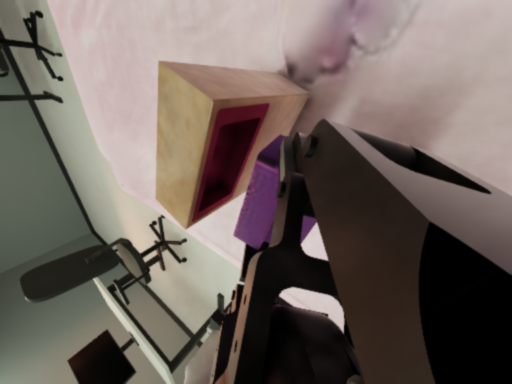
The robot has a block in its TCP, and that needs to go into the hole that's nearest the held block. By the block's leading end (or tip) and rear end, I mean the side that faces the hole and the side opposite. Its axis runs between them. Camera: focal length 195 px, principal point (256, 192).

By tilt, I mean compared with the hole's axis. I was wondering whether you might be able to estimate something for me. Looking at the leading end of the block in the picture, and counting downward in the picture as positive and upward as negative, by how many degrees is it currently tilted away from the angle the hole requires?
+12.0°

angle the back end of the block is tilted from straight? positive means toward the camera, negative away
-4.2°

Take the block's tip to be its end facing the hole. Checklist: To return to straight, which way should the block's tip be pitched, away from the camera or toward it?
The tip should be pitched 4.2° away from the camera.

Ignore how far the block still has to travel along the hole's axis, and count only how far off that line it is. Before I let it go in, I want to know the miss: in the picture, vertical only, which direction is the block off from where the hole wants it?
Up

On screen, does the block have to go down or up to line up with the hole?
Down

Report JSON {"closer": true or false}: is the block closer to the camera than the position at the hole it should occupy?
{"closer": false}
